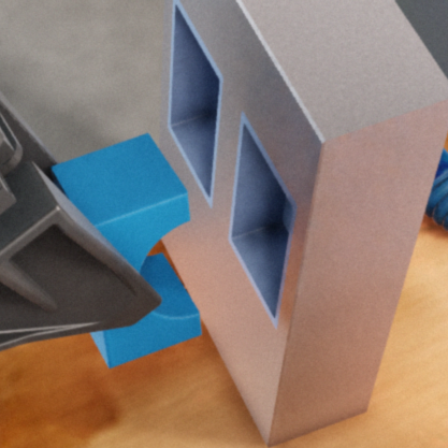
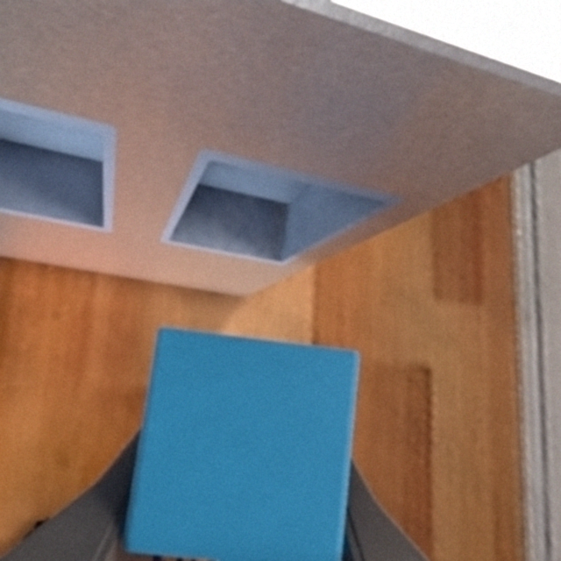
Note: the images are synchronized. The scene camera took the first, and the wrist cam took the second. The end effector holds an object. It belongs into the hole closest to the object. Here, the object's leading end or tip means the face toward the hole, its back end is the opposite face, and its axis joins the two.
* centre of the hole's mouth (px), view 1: [259, 224]
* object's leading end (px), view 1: [175, 236]
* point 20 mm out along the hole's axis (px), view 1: [199, 245]
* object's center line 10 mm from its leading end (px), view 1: [144, 247]
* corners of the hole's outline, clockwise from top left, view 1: [243, 121], [293, 208], [274, 319], [231, 238]
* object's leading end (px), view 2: [254, 347]
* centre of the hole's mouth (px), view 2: [255, 225]
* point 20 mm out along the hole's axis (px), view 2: [244, 310]
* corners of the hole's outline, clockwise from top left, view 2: [209, 159], [386, 202], [281, 262], [168, 240]
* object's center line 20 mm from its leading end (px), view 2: [241, 450]
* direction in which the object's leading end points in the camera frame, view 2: [0.12, -0.98, 0.18]
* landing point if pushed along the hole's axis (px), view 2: [272, 213]
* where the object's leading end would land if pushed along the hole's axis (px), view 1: [263, 205]
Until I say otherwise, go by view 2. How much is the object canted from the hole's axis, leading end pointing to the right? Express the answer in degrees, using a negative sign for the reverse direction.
0
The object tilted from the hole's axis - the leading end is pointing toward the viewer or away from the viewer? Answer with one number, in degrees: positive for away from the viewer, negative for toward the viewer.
-1
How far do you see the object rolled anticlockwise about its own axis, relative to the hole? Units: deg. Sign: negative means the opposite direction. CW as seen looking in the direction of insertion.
14
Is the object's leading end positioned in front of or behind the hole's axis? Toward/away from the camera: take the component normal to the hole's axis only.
in front
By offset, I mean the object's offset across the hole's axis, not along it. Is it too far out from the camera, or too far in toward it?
Too far in toward the camera, 10.4 mm.
